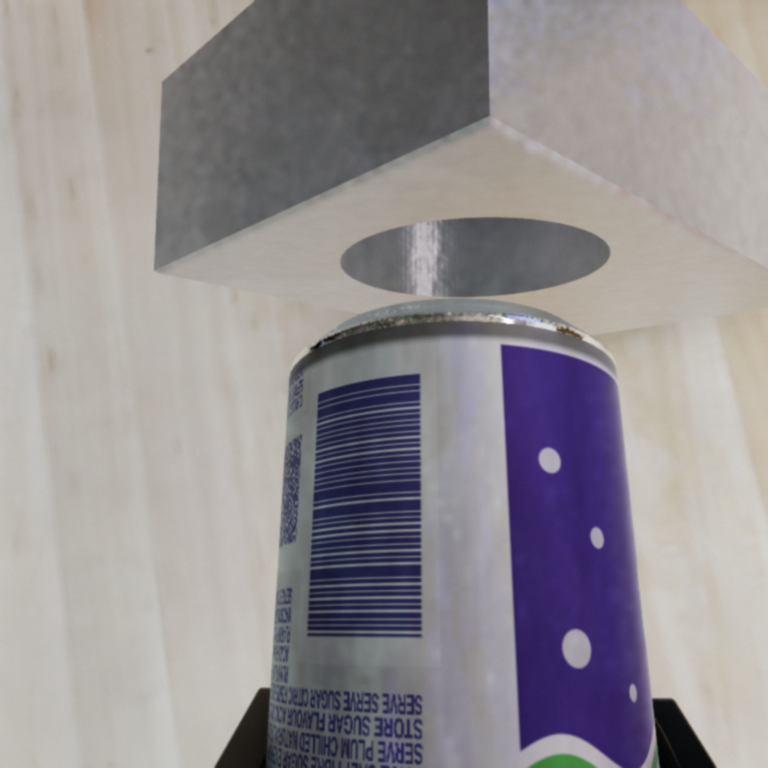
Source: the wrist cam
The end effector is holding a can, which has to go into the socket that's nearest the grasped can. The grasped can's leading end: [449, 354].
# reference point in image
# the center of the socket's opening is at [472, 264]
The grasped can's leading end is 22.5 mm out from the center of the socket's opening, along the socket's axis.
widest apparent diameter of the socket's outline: 270 px
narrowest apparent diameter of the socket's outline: 79 px
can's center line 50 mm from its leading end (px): [455, 674]
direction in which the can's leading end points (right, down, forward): [0.01, -0.94, 0.34]
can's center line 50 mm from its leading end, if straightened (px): [452, 663]
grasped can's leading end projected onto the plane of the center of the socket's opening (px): [448, 226]

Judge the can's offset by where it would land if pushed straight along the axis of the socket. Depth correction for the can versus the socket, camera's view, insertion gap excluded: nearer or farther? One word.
farther

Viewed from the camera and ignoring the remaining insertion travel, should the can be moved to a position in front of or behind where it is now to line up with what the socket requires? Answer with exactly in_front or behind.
behind

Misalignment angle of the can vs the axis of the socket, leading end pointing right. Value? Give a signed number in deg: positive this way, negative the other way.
-1

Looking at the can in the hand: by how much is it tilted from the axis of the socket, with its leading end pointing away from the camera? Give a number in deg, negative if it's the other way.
12
